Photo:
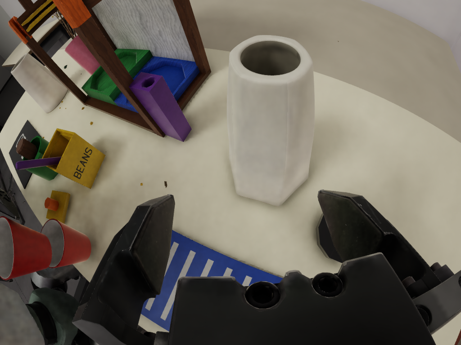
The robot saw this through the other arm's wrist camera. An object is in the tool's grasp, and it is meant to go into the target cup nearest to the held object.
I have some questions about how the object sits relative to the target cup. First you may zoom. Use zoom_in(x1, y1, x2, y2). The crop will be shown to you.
zoom_in(0, 200, 100, 300)
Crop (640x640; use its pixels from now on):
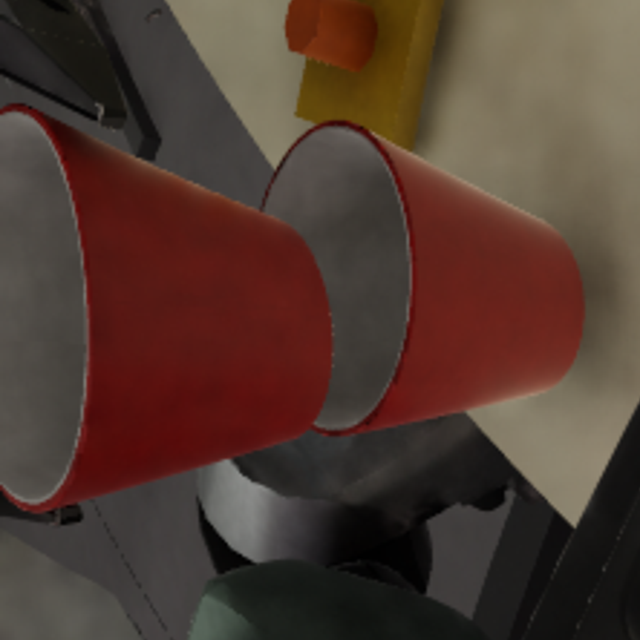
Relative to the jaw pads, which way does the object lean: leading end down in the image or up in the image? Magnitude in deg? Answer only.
0°
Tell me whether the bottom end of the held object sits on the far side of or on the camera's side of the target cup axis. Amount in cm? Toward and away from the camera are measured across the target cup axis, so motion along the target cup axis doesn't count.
0.69 cm to the camera's side
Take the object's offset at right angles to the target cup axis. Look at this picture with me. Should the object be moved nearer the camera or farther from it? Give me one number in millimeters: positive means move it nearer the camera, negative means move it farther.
-6.9 mm
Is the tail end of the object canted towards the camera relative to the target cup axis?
yes
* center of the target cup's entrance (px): [325, 276]
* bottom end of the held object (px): [271, 328]
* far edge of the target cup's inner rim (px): [255, 267]
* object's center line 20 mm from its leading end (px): [173, 322]
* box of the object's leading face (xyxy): [215, 215, 335, 442]
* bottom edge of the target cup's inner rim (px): [324, 426]
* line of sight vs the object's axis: 54°
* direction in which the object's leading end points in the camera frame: [0.07, 0.31, 0.95]
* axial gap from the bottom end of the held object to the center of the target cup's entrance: 1.57 cm
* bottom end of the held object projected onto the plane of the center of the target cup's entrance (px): [345, 338]
